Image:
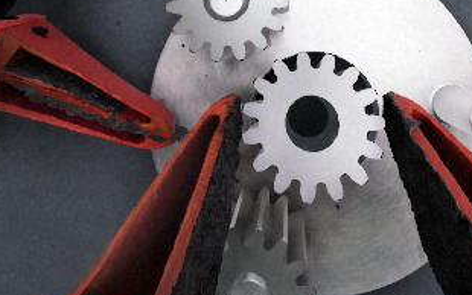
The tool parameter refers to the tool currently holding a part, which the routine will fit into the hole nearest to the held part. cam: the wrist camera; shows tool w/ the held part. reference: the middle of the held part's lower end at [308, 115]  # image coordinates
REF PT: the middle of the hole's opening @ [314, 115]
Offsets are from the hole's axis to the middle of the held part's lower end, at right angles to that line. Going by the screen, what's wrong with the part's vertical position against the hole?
It's high
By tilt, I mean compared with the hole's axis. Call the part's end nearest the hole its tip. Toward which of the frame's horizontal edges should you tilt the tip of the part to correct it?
Toward the top edge
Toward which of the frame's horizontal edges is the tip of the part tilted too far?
Toward the bottom edge
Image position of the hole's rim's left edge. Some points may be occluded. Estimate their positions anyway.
[251, 114]
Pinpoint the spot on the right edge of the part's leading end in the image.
[365, 116]
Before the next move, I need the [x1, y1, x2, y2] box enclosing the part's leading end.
[252, 59, 365, 178]
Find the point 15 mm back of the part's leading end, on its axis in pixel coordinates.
[310, 119]
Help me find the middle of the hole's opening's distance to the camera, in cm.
12.6 cm
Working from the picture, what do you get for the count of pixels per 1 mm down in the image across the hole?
2.5
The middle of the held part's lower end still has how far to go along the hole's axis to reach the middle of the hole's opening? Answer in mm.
8 mm
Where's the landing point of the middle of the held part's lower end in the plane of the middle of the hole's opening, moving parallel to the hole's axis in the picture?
[306, 110]
